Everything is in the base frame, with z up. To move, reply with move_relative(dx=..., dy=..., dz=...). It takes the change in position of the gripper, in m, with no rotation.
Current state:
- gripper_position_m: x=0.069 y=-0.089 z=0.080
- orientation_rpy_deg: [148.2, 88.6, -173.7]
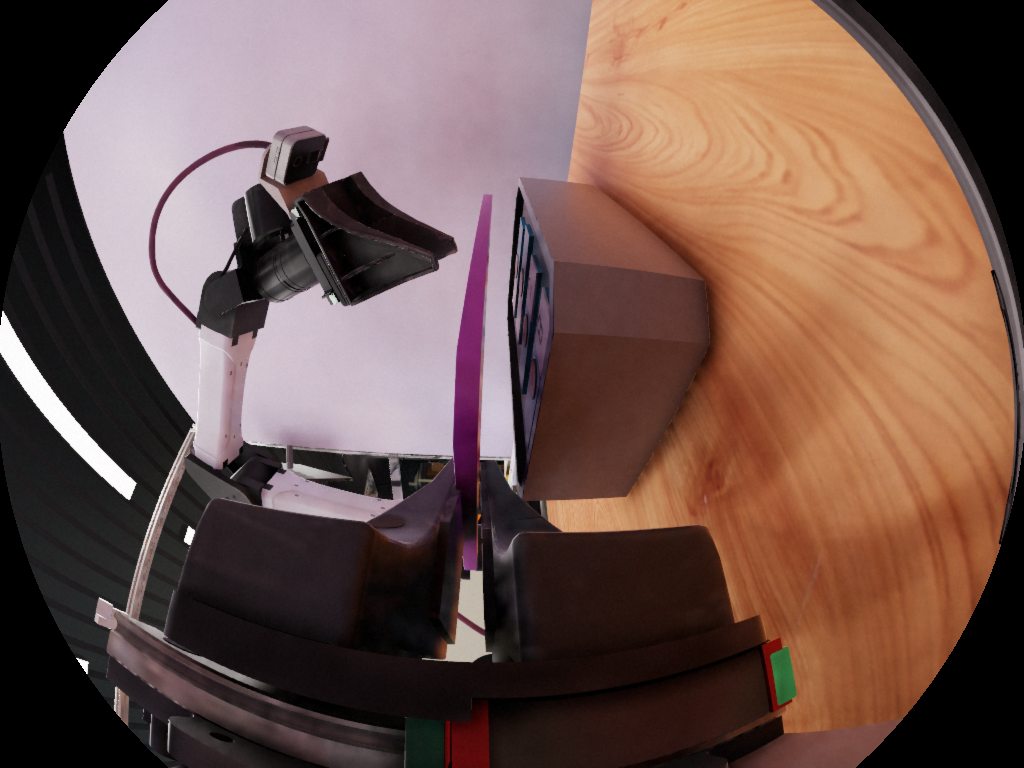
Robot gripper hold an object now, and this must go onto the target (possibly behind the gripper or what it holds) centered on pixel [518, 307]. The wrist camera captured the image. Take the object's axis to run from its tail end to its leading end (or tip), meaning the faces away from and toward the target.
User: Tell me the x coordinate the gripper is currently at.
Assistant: 0.069 m
